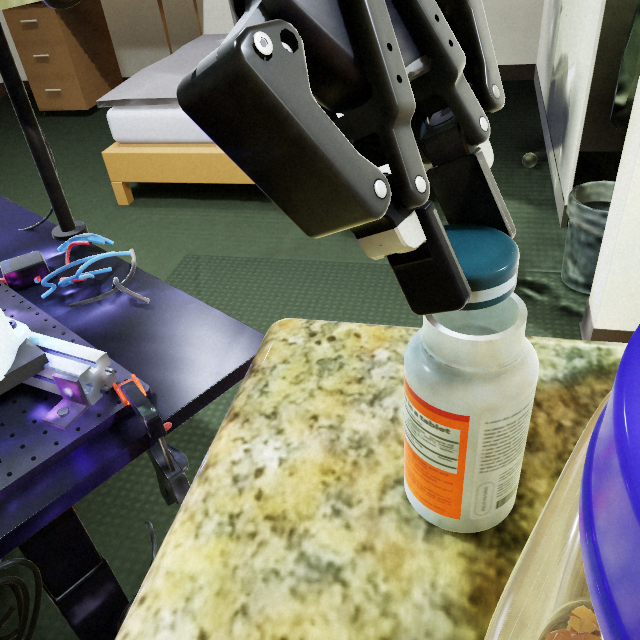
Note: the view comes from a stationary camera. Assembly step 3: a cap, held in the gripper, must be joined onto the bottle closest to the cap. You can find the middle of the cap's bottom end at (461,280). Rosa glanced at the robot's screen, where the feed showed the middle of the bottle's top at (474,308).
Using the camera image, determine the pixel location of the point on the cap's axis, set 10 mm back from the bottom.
(462,257)
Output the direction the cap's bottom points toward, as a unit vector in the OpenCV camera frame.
[0.10, 0.80, 0.60]
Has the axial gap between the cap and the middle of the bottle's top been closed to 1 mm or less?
No
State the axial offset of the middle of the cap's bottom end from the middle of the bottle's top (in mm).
5 mm
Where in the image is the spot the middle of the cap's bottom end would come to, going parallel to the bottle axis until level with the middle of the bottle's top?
(460,291)
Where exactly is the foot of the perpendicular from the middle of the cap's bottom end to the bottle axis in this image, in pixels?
(475,297)
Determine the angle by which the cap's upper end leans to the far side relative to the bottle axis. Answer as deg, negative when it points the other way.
0
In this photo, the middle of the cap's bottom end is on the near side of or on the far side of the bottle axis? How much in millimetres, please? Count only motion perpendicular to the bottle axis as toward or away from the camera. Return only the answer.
Far side, 10 mm
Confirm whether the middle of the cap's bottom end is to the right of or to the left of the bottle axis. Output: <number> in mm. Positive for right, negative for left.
-5
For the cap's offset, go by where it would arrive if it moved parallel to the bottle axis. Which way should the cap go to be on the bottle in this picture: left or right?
right
